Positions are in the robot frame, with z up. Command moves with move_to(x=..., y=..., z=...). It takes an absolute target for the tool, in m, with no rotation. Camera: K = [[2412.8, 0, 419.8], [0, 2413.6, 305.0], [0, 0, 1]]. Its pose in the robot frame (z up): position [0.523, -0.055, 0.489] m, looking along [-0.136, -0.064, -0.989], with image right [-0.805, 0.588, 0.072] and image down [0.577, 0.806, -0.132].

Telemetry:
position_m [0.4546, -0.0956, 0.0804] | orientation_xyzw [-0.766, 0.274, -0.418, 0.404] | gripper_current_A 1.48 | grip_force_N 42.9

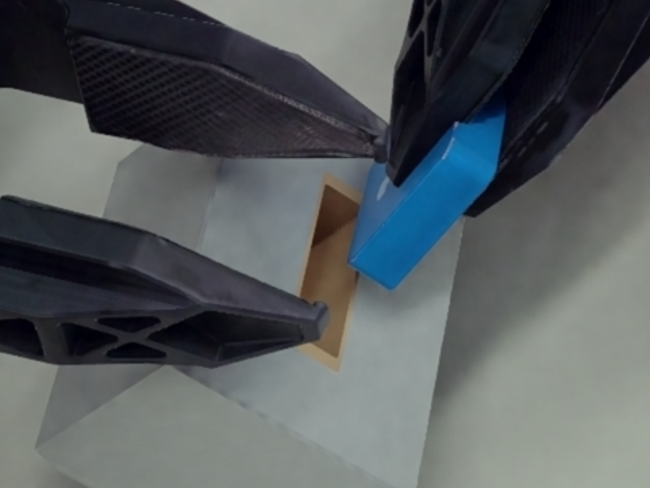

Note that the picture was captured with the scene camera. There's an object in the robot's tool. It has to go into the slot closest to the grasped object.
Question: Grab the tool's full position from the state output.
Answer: [0.4546, -0.0956, 0.0804]
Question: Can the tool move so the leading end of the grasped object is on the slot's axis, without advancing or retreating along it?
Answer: move_to(x=0.4635, y=-0.0938, z=0.0875)
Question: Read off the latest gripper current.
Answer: 1.48 A
